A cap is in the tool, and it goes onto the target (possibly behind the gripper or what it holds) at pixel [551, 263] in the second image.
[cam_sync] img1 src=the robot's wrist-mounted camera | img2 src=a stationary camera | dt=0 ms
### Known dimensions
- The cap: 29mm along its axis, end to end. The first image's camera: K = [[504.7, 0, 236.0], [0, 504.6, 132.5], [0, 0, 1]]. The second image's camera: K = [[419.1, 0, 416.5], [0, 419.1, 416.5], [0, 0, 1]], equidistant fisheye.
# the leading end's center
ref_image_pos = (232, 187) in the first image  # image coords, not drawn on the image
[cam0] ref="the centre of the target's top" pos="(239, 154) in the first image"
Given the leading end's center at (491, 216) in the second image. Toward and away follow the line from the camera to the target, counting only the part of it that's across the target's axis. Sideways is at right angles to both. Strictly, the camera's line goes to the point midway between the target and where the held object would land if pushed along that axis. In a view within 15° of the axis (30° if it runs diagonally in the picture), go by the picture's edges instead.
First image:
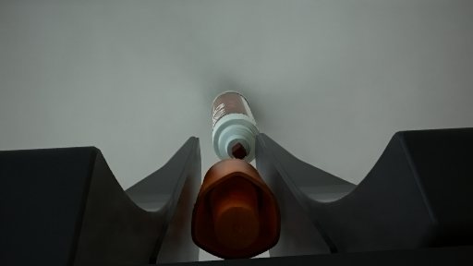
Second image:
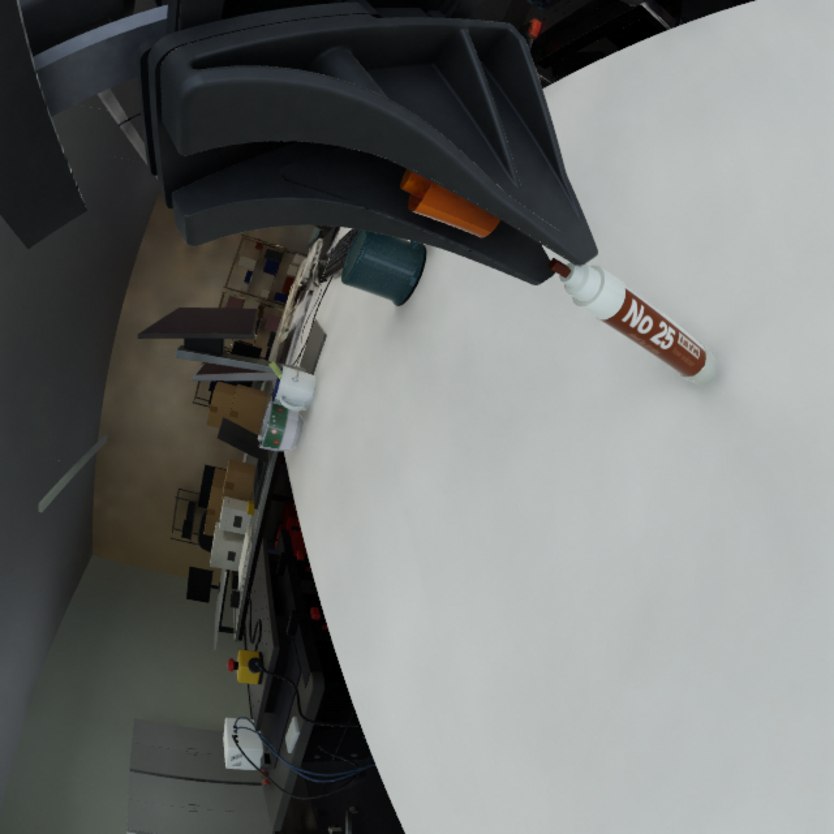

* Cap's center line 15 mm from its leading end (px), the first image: (234, 205)
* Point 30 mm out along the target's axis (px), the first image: (244, 180)
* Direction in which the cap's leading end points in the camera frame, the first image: [-0.04, -0.18, 0.98]
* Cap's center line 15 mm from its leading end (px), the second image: (449, 194)
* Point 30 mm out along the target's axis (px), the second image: (480, 222)
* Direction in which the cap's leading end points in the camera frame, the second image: [0.88, 0.24, 0.42]
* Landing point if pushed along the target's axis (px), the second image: (558, 255)
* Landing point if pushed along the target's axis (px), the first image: (229, 161)

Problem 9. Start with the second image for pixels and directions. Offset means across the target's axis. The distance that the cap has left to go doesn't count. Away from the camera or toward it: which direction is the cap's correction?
Away from the camera.

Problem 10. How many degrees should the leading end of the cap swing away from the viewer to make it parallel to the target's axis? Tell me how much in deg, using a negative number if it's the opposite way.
0

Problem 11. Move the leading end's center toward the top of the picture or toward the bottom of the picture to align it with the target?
Down
